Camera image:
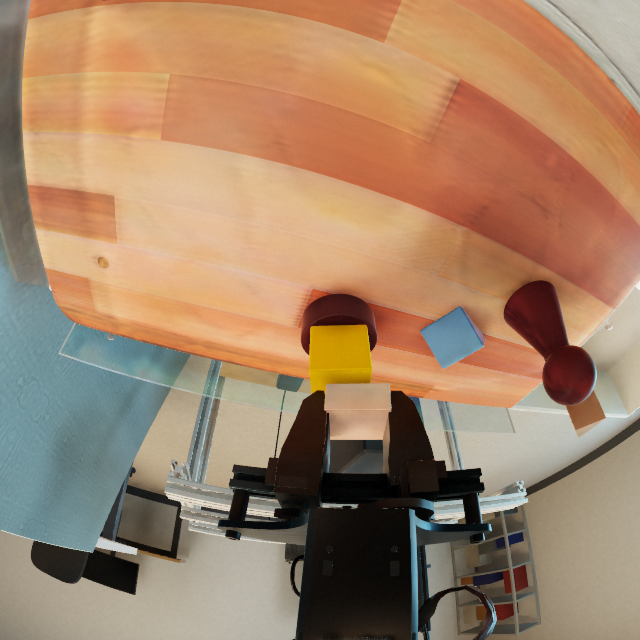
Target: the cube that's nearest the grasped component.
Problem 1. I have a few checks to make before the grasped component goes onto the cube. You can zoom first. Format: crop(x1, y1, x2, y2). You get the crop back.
crop(260, 300, 430, 470)
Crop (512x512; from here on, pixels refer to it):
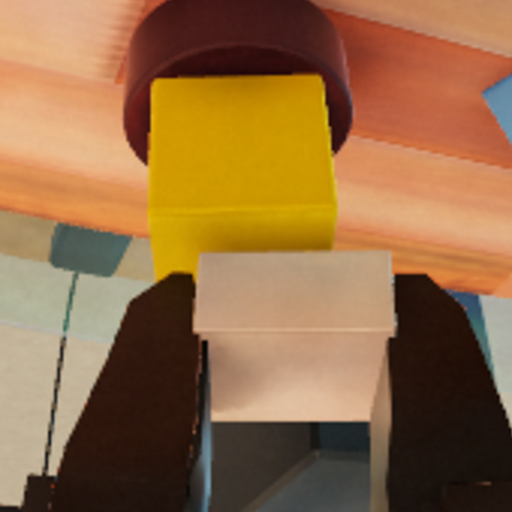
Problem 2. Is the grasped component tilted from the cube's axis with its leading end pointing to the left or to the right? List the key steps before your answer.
Leading end at (294, 303)
10 mm back along its center line: (294, 357)
If it were straight, that would be at (298, 358)
The difference has a component of 4.0 px to the left
At about 6.57 px/mm, that's 4.0 / 6.57 = 0.6 mm
Its rear end leans asin(0.6 / 10) = 3° that way, so its leading end points to the right
=> right
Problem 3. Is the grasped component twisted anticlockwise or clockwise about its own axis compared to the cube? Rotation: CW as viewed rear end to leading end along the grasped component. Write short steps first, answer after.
Across its leading end, its midline runs from (205, 303) to (383, 301)
Matched to the cube, that would run from (205, 300) to (383, 303)
So it's rolled about 3° anticlockwise
=> anticlockwise
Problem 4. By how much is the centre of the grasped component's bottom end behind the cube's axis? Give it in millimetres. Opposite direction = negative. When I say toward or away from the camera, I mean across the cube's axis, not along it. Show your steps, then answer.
Leading end at (294, 303), cube at (242, 264)
Gap along the axis ≈ 4.6 mm
Pushed straight on, it lands at (293, 278)
Its miss has a component of 16.8 px away from the viewer
Scale that way ≈ 3.36 px/mm
Offset = 16.8 / 3.36 = 5.0 mm
=> 5.0
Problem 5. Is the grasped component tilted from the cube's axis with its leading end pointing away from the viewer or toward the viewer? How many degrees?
3° away
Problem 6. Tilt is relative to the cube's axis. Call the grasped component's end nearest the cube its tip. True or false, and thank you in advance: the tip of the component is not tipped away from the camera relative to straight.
False
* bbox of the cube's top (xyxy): [145, 208, 340, 311]
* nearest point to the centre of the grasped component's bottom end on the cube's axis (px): (243, 289)
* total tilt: 5°
